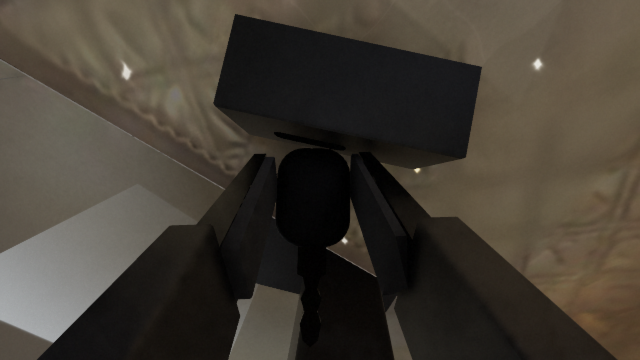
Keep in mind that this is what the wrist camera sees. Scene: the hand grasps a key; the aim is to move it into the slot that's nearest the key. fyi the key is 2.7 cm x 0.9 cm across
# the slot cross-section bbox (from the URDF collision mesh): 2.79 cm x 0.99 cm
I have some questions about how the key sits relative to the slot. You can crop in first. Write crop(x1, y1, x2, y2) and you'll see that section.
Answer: crop(120, 50, 430, 360)
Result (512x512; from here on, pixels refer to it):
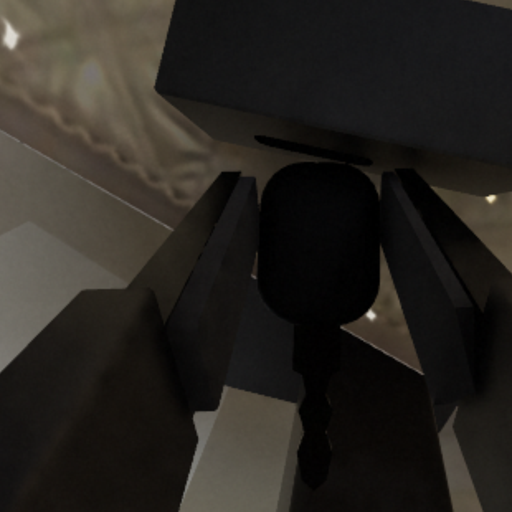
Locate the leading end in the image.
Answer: (321, 163)
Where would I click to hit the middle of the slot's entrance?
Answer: (313, 151)
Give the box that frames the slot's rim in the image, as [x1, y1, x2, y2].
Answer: [254, 135, 373, 166]
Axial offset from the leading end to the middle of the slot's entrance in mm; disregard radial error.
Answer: 2.5 mm
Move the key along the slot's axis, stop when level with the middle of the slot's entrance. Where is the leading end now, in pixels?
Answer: (323, 153)
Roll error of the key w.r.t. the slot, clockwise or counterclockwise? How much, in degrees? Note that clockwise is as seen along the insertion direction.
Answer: counterclockwise, 1°
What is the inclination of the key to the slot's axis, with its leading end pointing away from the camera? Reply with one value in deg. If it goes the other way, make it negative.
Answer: 6
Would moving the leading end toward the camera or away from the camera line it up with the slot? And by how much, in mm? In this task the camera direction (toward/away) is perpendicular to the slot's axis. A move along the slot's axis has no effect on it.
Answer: away, 0.3 mm
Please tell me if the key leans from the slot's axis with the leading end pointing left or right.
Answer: left
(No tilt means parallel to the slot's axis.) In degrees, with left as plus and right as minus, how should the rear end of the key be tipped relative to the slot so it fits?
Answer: +10°
